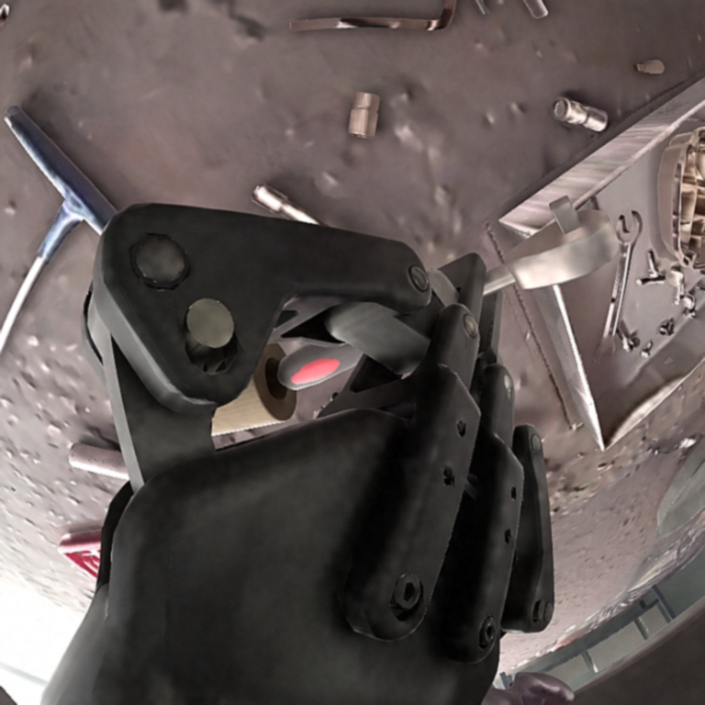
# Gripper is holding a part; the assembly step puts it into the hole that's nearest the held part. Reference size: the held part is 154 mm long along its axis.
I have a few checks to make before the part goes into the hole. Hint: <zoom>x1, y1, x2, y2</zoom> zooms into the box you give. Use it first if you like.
<zoom>220, 280, 380, 440</zoom>
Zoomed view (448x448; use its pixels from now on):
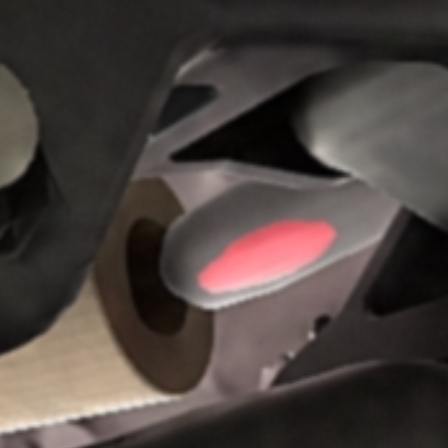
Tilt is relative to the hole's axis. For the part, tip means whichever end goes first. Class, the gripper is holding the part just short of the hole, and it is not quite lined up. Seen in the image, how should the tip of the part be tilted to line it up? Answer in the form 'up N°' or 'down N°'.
up 6°
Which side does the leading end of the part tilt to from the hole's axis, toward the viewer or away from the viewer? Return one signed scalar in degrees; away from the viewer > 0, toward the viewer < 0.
27
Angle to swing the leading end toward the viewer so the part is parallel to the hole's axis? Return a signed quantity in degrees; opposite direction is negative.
27
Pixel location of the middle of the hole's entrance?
(157, 276)
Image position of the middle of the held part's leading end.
(182, 270)
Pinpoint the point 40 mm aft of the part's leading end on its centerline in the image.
(328, 202)
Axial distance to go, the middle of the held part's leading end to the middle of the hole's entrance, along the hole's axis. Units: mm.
5.0 mm
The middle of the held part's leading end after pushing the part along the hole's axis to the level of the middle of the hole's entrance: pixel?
(158, 276)
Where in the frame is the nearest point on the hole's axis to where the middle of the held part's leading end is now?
(181, 270)
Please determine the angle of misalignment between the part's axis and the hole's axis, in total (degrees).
27 degrees
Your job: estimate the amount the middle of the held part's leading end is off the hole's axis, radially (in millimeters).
0.1 mm
